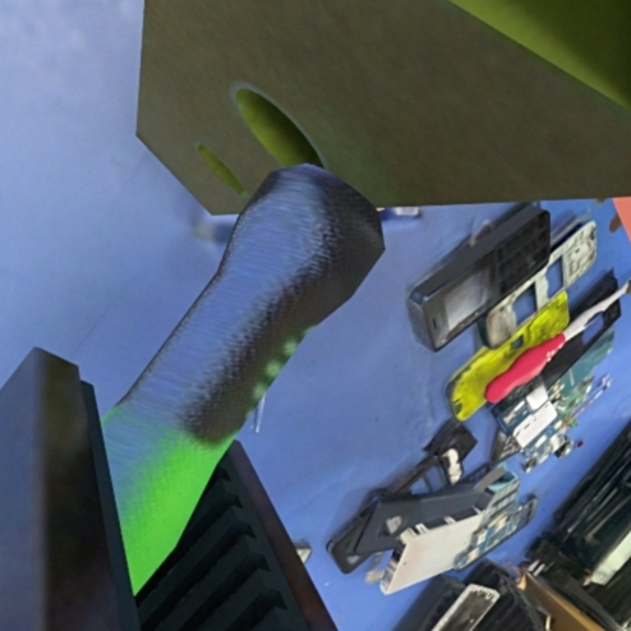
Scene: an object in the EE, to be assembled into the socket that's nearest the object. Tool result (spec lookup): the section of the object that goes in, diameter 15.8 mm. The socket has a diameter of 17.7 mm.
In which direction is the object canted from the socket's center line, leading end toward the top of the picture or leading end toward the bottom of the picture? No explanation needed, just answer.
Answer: Up

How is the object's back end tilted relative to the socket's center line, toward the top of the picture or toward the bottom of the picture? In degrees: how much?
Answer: 10 degrees down

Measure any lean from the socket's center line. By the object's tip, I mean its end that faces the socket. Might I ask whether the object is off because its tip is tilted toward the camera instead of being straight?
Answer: Yes

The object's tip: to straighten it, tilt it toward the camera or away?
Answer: Away, by 4°.

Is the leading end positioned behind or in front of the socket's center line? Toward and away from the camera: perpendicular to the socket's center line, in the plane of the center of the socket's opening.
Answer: In front

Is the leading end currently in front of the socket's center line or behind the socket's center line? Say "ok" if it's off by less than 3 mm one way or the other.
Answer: In front
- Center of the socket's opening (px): (279,138)
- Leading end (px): (340,192)
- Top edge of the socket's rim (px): (235,93)
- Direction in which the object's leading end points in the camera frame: [0.58, -0.81, -0.01]
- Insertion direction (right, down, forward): [0.71, -0.70, 0.06]
